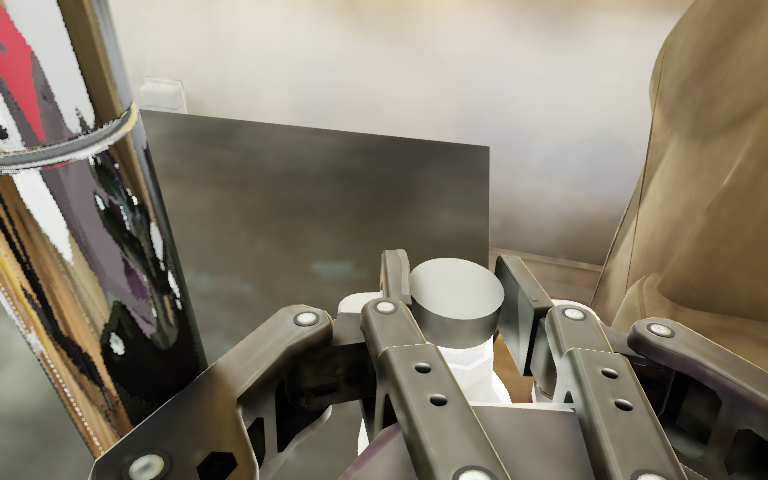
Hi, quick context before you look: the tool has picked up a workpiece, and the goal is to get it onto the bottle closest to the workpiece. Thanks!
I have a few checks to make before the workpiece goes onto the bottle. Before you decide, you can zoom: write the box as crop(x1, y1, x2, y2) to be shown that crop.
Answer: crop(380, 230, 550, 400)
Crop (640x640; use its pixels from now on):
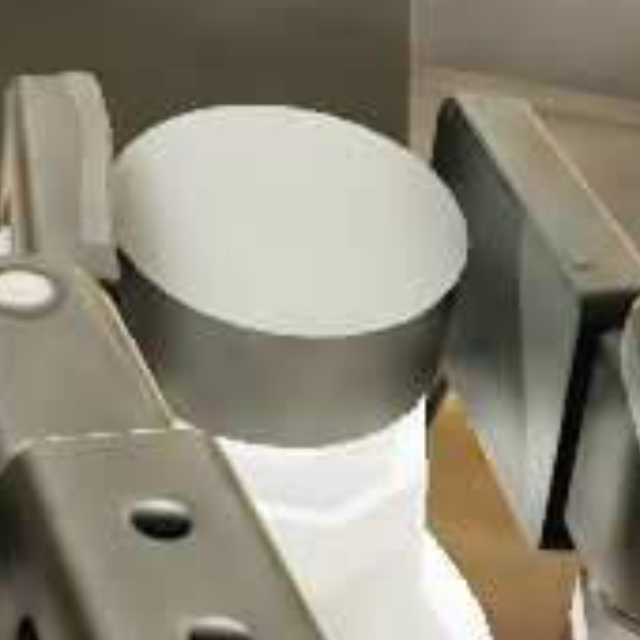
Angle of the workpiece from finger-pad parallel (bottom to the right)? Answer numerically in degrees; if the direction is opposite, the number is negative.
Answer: 0
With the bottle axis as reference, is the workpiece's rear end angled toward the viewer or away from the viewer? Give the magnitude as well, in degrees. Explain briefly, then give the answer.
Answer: Bottom at (265,321)
10 mm back along its center line: (281,230)
If it were straight, that would be at (279,236)
The difference has a component of 6.4 px away from the viewer
At about 8.35 px/mm, that's 6.4 / 8.35 = 0.8 mm
Its rear end leans asin(0.8 / 10) = 5° that way, so its bottom points toward the viewer
Final answer: away, 5°
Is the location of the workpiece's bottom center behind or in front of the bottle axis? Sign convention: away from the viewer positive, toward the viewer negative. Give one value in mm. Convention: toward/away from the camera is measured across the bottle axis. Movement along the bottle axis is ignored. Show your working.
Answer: Bottom at (265,321), bottle at (285,408)
Gap along the axis ≈ 2.4 mm
Pushed straight on, it lands at (262,340)
Its miss has a component of 62.0 px away from the viewer
Scale that way ≈ 8.78 px/mm
Offset = 62.0 / 8.78 = 7.1 mm
Final answer: 7.1
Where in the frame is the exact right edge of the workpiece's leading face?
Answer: (440,355)
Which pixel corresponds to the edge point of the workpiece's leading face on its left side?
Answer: (95,287)
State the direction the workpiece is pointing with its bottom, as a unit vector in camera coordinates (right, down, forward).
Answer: [-0.06, 0.83, 0.56]
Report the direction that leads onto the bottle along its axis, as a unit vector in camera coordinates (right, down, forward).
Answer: [-0.03, 0.78, 0.62]
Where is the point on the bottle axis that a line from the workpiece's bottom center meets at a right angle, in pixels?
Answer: (288,388)
